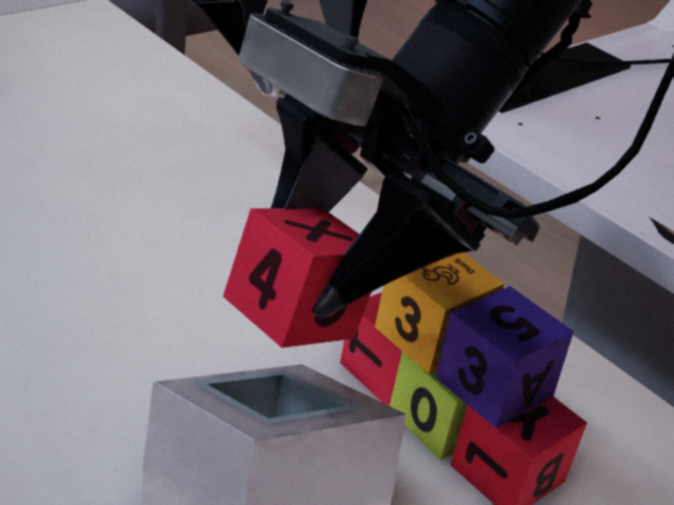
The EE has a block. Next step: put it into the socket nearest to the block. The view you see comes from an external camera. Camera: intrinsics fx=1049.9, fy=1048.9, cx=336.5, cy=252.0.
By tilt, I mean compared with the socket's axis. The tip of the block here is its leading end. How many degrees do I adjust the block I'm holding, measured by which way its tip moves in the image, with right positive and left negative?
9.6°
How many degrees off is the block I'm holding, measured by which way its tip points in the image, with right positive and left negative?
-9.6°
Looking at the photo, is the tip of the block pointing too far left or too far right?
It's pointing too far left.
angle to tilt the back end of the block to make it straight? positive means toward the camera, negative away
-10.8°
